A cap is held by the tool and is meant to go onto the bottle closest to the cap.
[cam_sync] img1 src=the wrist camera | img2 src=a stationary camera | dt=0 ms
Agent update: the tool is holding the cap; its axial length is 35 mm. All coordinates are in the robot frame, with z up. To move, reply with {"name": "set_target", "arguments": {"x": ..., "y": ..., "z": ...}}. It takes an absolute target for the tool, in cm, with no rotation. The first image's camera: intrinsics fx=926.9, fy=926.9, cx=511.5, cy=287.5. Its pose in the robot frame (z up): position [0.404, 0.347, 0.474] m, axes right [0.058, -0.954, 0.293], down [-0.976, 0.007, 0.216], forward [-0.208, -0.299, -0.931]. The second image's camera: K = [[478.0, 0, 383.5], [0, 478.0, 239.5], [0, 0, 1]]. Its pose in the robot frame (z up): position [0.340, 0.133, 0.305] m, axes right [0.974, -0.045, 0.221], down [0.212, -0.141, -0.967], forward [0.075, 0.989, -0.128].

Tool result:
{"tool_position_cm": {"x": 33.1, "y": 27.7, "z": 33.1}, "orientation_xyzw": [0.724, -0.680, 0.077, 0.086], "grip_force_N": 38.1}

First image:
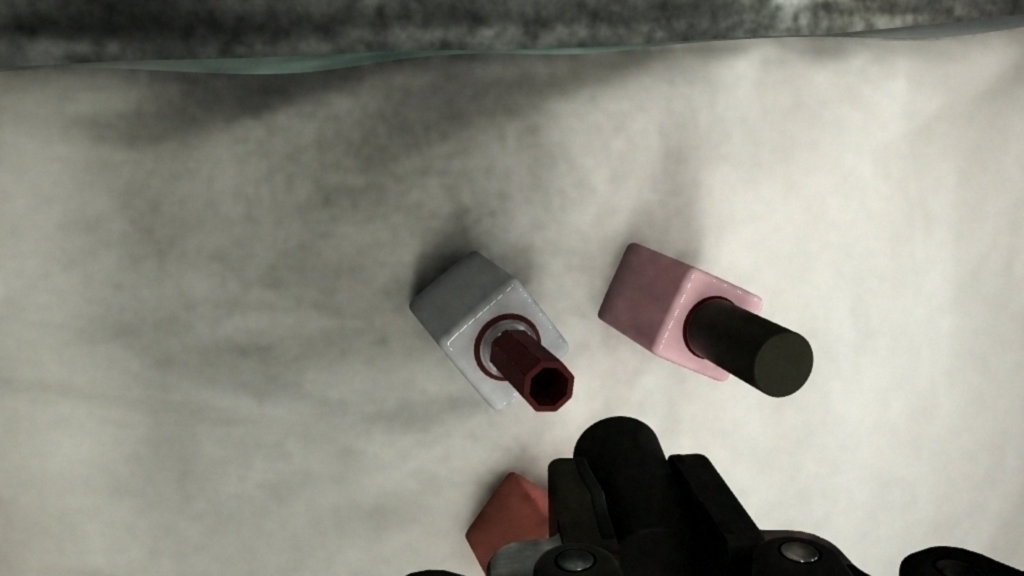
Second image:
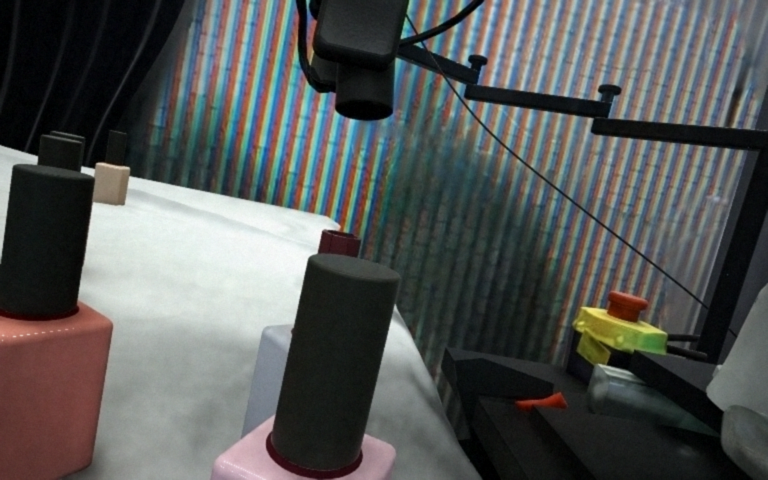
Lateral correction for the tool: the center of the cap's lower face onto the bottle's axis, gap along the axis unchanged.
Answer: {"name": "set_target", "arguments": {"x": 33.2, "y": 27.8, "z": 33.1}}
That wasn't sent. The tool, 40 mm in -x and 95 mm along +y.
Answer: {"name": "set_target", "arguments": {"x": 29.1, "y": 37.2, "z": 33.1}}
